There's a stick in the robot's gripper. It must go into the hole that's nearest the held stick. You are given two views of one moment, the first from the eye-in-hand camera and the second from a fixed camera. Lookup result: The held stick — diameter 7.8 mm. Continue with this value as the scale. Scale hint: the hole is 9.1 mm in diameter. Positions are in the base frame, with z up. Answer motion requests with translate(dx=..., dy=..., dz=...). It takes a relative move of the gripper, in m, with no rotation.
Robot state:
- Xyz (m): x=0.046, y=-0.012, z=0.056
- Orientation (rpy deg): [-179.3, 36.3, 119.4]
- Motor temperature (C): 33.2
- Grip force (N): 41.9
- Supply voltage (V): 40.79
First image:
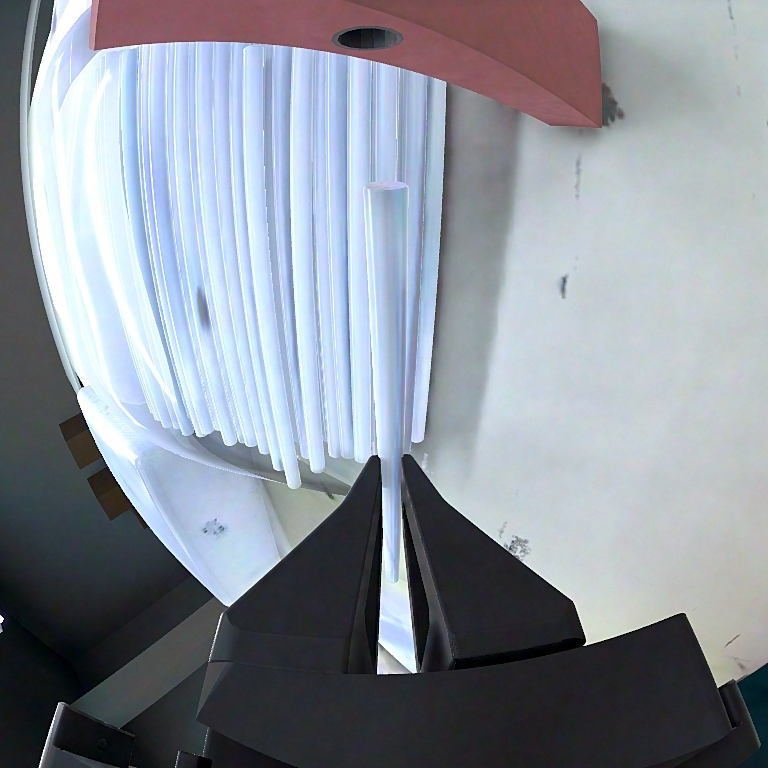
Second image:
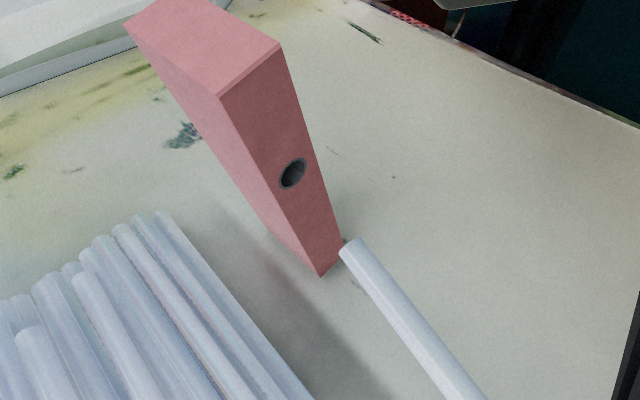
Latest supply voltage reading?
40.79 V
